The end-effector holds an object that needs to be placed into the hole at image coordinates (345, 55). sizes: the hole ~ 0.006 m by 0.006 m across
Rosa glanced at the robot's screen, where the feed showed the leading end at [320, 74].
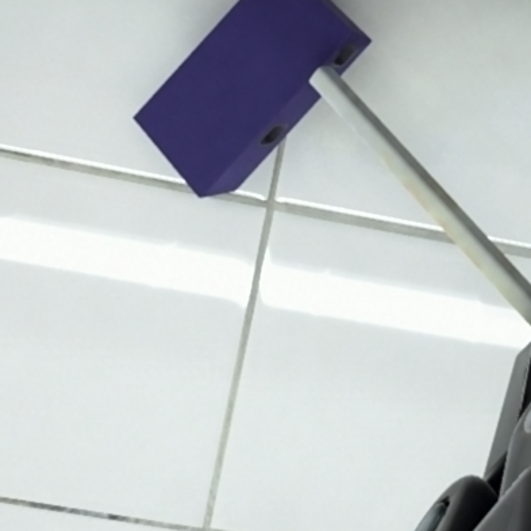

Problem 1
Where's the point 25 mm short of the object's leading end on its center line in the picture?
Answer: [394, 155]
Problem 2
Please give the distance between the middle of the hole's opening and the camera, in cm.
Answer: 13.0 cm
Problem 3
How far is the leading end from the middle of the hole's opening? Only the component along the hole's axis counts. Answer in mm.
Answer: 2.7 mm
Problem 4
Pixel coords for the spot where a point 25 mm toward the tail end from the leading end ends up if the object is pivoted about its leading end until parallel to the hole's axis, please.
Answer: [399, 155]
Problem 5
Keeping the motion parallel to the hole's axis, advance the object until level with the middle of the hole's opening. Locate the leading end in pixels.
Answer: [312, 66]
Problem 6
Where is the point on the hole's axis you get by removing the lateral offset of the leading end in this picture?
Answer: [352, 63]
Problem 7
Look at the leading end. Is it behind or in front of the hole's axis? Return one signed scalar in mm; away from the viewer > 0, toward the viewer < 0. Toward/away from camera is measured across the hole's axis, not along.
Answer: -8.8
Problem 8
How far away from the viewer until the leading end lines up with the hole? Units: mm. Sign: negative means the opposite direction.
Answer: 8.8
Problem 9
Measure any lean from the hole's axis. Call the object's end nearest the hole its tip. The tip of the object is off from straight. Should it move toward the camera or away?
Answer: toward
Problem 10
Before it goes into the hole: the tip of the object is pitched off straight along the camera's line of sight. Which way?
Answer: Away from the lens
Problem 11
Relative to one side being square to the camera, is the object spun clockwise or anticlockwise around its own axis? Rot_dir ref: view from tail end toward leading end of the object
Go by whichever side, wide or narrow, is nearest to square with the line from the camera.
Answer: Anticlockwise
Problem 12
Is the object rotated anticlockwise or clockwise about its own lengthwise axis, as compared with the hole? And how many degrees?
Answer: Hard to tell from this view: somewhere between 5° clockwise and 24° anticlockwise. A closer look or another angle would help.
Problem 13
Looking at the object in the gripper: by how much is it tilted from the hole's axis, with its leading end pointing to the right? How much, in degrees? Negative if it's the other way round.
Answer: 1
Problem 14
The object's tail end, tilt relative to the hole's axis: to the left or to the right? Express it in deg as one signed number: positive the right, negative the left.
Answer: -1
